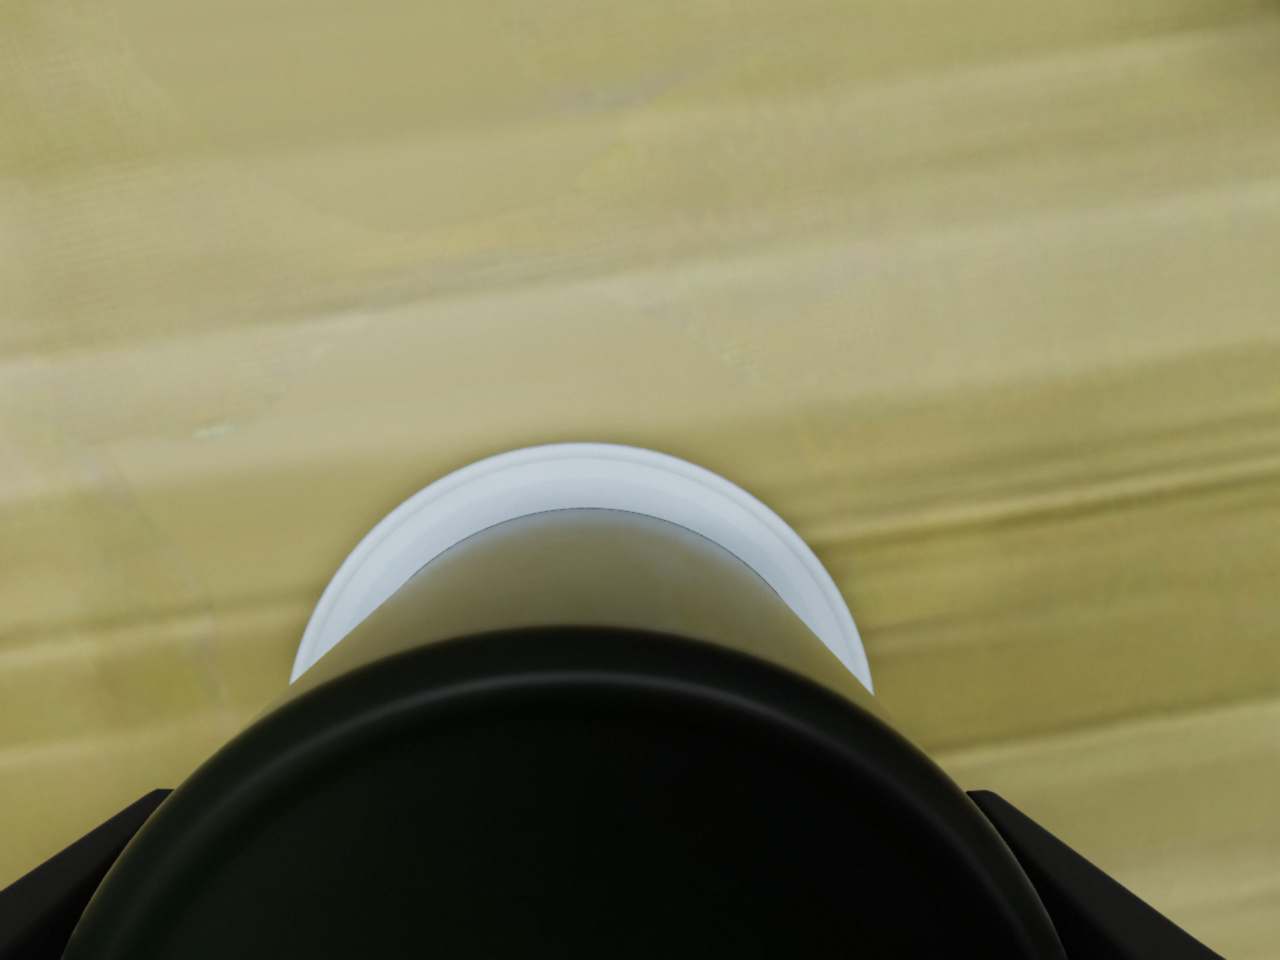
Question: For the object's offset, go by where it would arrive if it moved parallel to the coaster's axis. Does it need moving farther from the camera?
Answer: No.
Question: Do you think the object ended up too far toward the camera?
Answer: No
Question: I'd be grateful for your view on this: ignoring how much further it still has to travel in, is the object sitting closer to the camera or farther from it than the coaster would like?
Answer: farther
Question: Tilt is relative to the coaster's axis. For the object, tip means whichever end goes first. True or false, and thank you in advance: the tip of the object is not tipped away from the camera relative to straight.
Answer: True
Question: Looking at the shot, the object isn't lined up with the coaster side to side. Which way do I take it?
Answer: Left
